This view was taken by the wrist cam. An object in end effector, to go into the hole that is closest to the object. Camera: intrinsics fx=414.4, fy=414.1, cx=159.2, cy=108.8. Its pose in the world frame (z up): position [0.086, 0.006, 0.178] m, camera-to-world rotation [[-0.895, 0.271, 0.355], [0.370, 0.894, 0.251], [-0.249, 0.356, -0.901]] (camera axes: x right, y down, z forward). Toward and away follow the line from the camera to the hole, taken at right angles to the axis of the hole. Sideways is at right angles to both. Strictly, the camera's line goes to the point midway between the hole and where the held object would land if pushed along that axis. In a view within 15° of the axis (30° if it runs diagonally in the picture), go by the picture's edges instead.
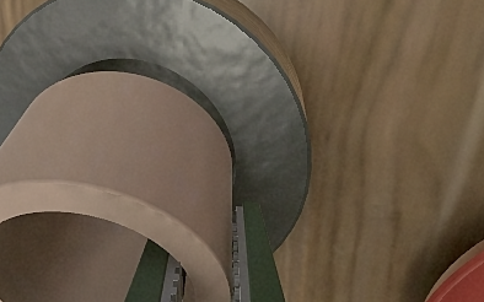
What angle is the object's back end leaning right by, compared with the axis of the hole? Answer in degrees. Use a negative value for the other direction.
12
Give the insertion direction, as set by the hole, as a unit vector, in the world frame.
[0.00, 0.00, -1.00]
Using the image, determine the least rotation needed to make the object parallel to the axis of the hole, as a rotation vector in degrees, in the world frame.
[14, 1, 0]
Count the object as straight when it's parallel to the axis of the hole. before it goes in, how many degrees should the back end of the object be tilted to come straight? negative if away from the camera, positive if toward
+8°
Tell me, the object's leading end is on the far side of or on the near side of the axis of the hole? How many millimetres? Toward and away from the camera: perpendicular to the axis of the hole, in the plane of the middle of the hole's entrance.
near side, 3 mm
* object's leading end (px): (123, 163)
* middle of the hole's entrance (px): (131, 159)
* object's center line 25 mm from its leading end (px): (107, 216)
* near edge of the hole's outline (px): (186, 78)
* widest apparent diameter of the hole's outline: 208 px
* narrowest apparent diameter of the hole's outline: 175 px
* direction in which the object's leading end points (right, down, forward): [0.14, -0.57, 0.81]
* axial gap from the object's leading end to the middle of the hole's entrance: 10 mm
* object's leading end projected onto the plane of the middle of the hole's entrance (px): (132, 151)
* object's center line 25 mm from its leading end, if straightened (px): (97, 201)
